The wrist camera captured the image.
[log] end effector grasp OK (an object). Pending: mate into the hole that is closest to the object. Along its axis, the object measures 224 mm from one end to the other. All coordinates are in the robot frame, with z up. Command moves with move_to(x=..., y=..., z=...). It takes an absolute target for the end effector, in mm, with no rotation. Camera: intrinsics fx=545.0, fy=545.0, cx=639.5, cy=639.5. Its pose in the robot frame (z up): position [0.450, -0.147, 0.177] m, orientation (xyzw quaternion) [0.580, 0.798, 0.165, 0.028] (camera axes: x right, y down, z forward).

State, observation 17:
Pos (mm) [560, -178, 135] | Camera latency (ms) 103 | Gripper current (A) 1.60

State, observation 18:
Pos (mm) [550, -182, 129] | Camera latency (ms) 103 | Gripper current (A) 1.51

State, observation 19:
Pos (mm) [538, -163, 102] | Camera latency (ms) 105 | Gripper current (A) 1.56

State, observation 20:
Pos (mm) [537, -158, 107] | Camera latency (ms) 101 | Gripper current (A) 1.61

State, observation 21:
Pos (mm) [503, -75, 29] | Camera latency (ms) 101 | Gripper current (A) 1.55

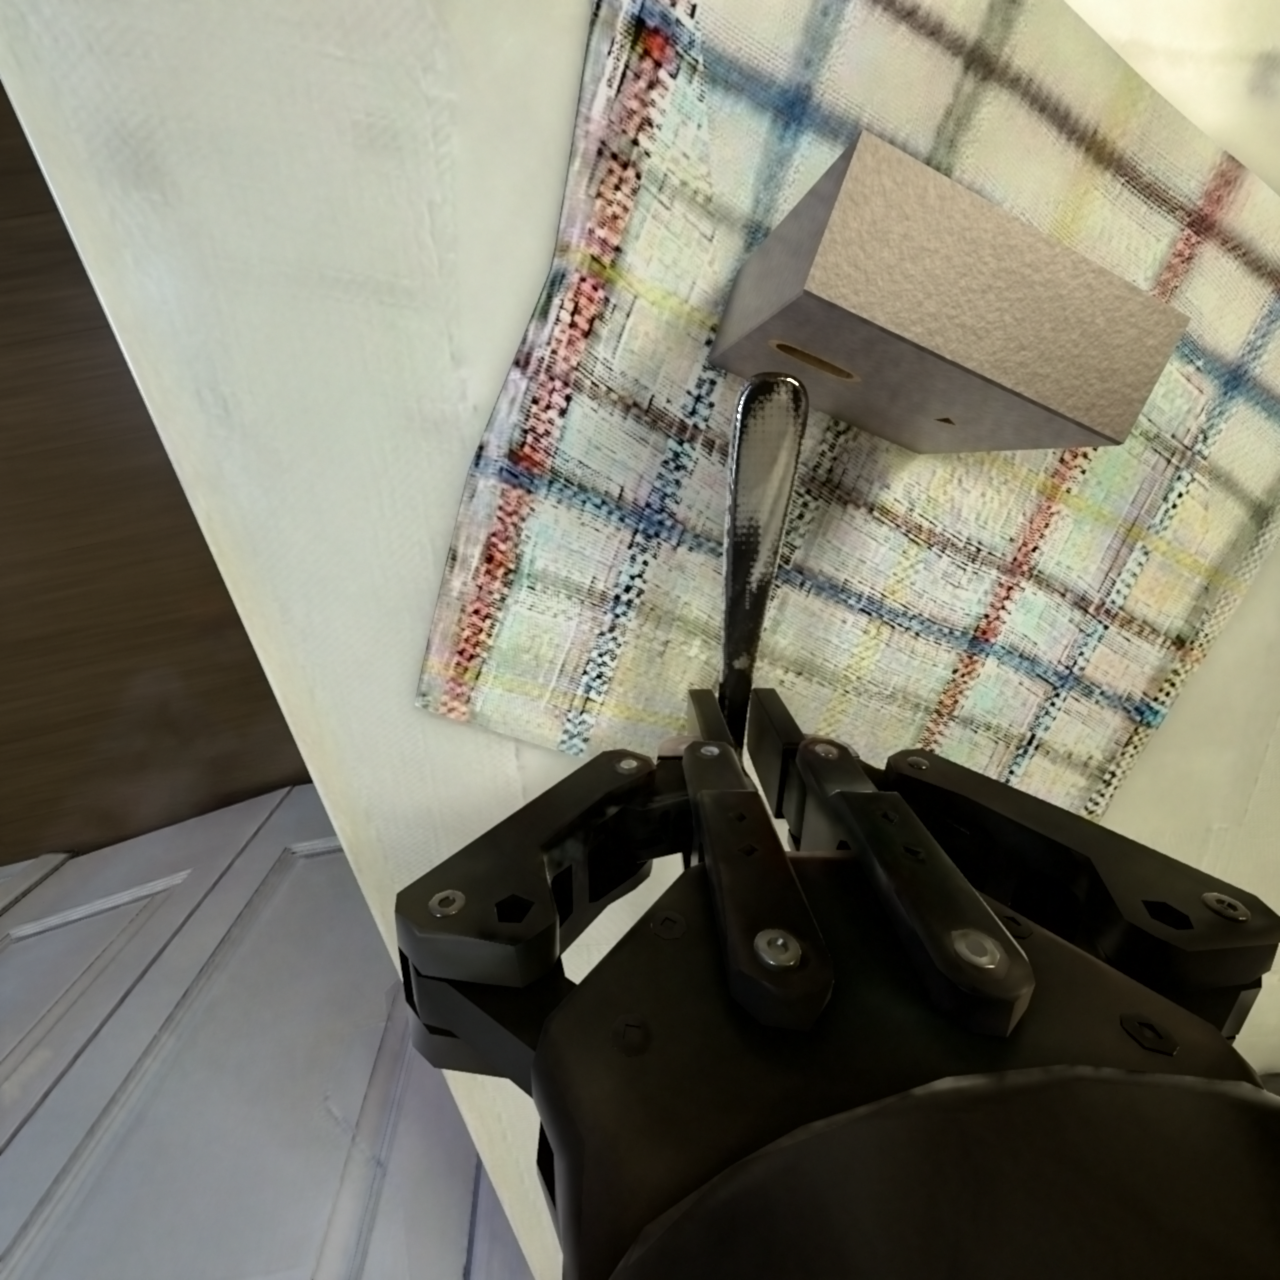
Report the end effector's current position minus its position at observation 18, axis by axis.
[-47, 107, -100]
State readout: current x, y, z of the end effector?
[503, -75, 29]
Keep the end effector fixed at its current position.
move_to(x=503, y=-75, z=29)
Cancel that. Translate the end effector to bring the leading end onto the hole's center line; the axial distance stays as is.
move_to(x=503, y=-68, z=34)
